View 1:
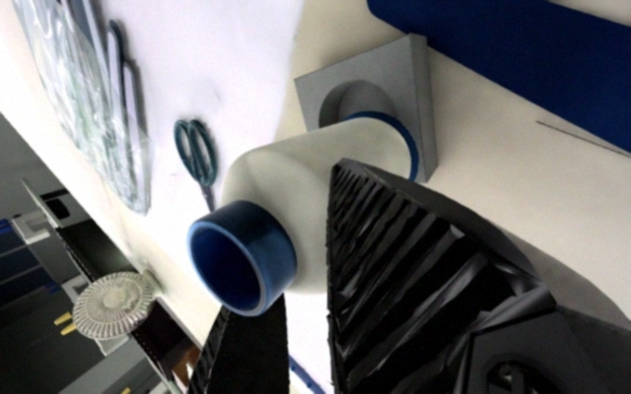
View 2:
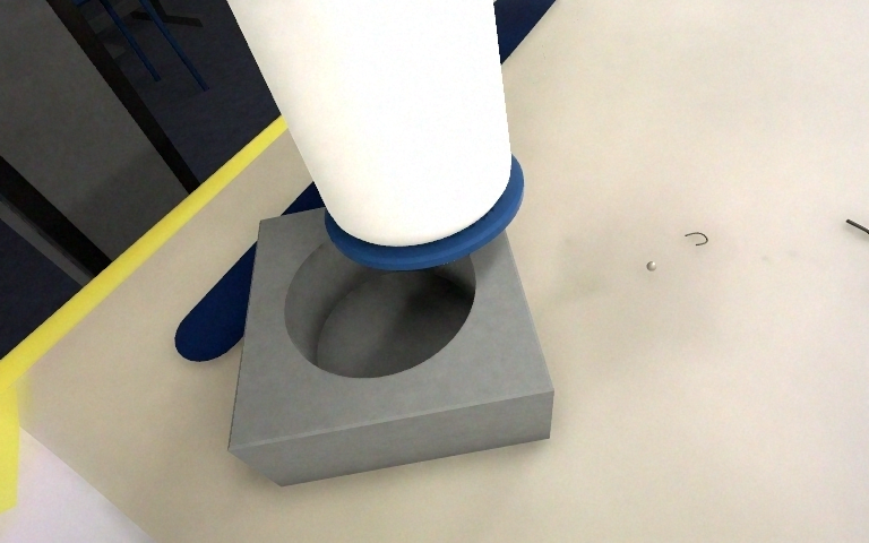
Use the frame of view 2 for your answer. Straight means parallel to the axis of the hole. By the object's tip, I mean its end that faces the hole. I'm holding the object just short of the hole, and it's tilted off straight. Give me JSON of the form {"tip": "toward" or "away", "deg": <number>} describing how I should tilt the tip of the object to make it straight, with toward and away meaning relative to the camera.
{"tip": "away", "deg": 6}

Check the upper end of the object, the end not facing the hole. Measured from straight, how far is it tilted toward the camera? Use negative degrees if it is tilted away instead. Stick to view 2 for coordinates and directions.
-6°

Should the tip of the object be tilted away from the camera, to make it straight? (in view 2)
Yes

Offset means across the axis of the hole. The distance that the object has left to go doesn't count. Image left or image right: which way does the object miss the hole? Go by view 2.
Image right

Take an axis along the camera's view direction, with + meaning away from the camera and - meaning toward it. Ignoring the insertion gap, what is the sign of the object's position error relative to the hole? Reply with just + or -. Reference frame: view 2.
+

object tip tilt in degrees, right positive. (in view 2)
2
